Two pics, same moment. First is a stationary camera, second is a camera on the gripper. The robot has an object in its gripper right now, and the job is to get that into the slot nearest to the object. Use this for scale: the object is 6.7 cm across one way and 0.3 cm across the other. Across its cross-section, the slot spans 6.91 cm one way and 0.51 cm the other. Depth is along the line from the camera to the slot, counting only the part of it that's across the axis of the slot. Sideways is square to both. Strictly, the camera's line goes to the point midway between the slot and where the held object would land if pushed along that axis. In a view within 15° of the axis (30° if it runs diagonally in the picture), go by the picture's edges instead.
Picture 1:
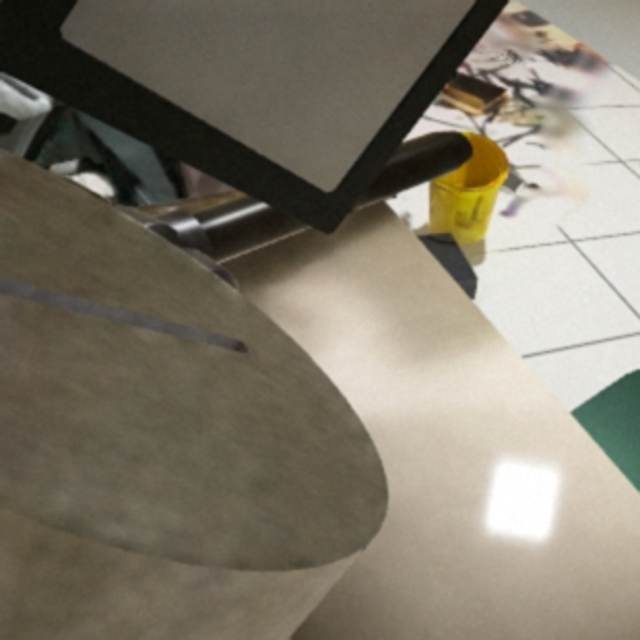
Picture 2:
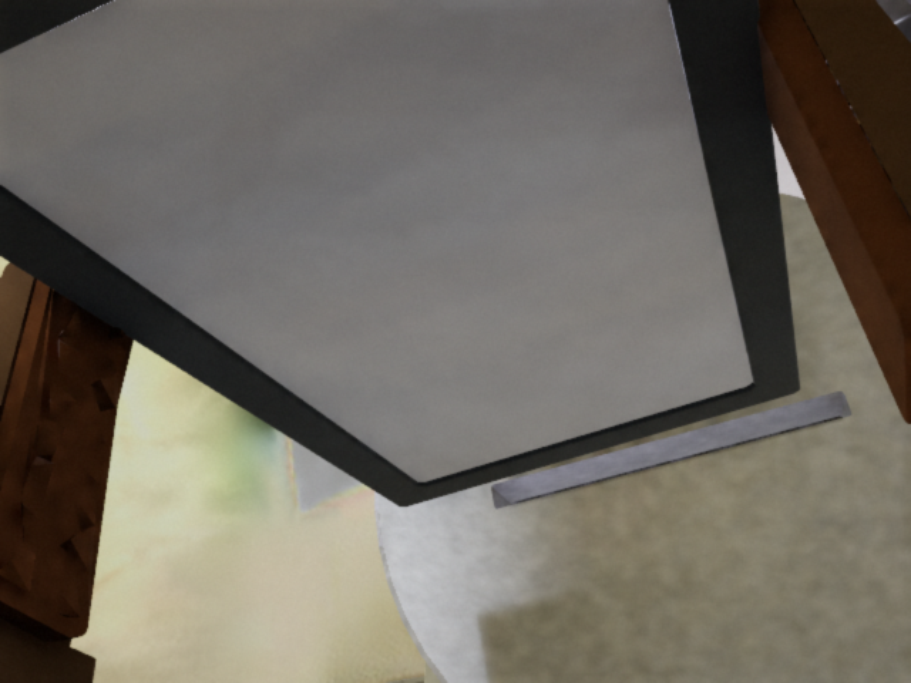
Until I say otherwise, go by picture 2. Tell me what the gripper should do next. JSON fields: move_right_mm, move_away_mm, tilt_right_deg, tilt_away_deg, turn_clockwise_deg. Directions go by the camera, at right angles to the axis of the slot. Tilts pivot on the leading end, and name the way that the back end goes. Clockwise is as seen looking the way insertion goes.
{"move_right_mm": 10.3, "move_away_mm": 4.2, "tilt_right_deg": 0, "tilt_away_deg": 0, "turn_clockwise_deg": 1}
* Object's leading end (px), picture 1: [193, 165]
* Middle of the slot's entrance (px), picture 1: [106, 312]
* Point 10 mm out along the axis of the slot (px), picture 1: [139, 267]
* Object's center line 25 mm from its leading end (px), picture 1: [289, 29]
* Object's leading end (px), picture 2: [588, 445]
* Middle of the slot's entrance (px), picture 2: [662, 452]
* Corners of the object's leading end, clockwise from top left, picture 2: [398, 492], [794, 375], [801, 392], [401, 509]
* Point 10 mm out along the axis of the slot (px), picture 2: [653, 435]
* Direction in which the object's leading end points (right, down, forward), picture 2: [0.35, 0.40, 0.85]
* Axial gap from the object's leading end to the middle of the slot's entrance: 31.8 mm
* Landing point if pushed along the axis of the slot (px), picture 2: [625, 497]
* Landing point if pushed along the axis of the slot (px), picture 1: [78, 325]
